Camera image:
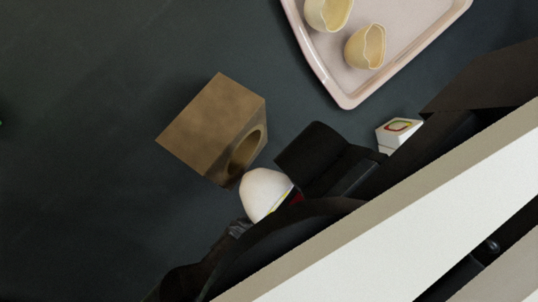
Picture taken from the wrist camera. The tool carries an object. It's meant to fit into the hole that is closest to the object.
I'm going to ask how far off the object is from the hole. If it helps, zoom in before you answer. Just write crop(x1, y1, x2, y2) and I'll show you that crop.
crop(160, 110, 280, 230)
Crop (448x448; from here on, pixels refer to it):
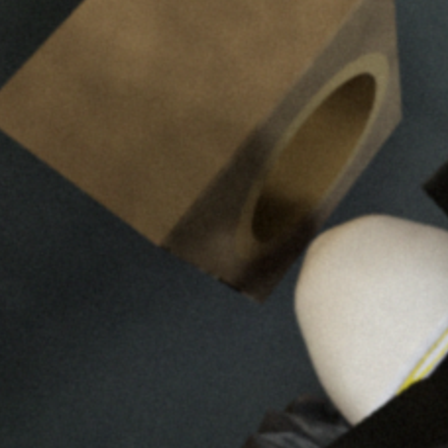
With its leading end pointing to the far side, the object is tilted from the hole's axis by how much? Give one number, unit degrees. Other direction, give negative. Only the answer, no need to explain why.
5
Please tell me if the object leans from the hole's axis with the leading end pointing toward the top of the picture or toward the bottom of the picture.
up
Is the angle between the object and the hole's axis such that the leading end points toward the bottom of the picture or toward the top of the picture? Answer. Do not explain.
up
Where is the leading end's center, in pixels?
(315, 240)
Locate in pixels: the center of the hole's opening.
(317, 159)
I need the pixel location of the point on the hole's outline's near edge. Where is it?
(293, 135)
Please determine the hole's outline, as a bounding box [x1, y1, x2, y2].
[252, 73, 376, 242]
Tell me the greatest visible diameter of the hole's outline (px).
202 px
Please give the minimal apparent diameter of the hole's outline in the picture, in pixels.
59 px
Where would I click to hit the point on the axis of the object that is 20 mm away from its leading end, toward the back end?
(391, 309)
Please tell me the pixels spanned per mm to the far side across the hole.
1.5
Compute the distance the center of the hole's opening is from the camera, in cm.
14.7 cm
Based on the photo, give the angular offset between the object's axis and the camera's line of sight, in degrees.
73°
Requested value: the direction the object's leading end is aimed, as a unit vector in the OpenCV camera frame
[-0.74, -0.61, 0.28]
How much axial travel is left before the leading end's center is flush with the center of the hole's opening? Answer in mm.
9.3 mm
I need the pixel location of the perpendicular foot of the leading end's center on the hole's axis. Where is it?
(355, 184)
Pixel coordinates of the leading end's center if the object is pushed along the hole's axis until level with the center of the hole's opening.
(277, 214)
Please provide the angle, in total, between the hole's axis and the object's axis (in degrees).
8°
